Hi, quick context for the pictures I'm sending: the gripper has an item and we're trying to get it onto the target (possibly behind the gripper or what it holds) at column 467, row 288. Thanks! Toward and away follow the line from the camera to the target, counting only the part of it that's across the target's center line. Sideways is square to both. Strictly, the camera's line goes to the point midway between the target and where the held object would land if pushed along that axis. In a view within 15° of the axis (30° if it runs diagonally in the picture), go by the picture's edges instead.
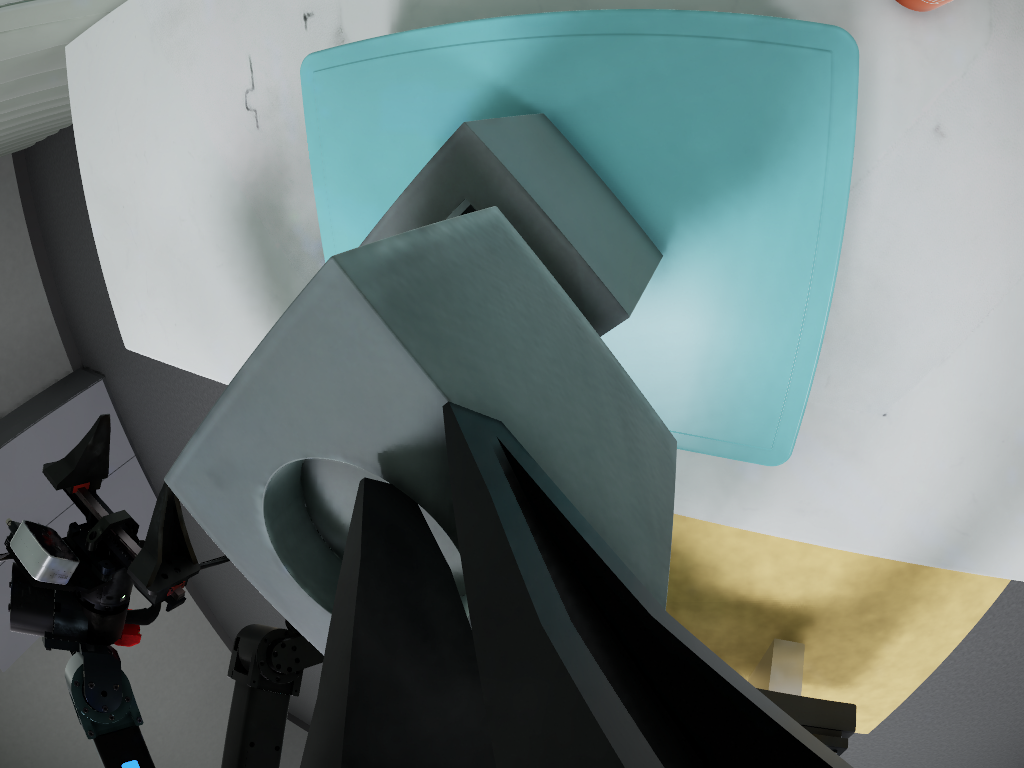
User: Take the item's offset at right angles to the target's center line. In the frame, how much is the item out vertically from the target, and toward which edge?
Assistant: 34 mm, toward the bottom edge

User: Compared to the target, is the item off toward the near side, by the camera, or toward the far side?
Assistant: Toward the near side, 1 mm.

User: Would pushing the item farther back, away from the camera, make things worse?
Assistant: No

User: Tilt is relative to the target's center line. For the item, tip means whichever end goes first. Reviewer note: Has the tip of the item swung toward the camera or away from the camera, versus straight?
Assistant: The tip has swung 9.4° away from the camera.
